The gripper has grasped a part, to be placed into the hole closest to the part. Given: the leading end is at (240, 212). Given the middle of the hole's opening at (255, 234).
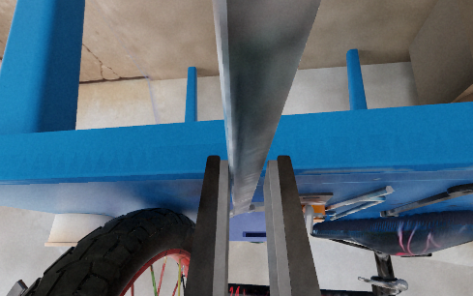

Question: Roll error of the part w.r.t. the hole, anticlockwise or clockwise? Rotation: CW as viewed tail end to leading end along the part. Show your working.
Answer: Across its leading end, its midline runs from (230, 215) to (250, 210)
Matched to the hole, that would run from (230, 212) to (250, 212)
So it's rolled about 16° anticlockwise
Answer: Anticlockwise
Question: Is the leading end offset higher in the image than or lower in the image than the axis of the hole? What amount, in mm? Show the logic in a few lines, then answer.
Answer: Leading end at (240, 212), hole at (255, 234)
Gap along the axis ≈ 45.4 mm
Pushed straight in, it lands at (245, 218)
Its miss has a component of 16.4 px toward the top of the picture
Scale that way ≈ 0.9 px/mm
Offset = 16.4 / 0.9 = 18.2 mm
Answer: 18.2 mm higher
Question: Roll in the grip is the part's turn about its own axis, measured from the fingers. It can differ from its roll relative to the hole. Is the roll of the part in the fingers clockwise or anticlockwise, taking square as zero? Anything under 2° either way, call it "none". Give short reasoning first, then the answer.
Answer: Across its leading end, its midline runs from (230, 215) to (250, 210)
Square in the fingers, that would run from (230, 212) to (250, 213)
So it's rolled about 16° anticlockwise
Answer: Anticlockwise
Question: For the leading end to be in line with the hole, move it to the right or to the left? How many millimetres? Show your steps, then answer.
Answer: Leading end at (240, 212), hole at (255, 234)
Gap along the axis ≈ 45.4 mm
Pushed straight in, it lands at (245, 218)
Its miss has a component of 10.2 px to the left
Scale that way ≈ 0.89 px/mm
Offset = 10.2 / 0.89 = 11.5 mm
Answer: 11.5 mm right
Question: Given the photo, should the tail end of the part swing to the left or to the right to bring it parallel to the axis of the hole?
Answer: Left
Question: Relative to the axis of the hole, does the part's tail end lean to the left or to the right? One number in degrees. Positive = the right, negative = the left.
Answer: 8
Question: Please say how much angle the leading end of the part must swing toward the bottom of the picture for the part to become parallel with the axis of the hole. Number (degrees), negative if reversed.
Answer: 1
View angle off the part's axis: 6°
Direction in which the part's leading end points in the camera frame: [0.04, 0.22, 0.98]
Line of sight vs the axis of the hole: 4°
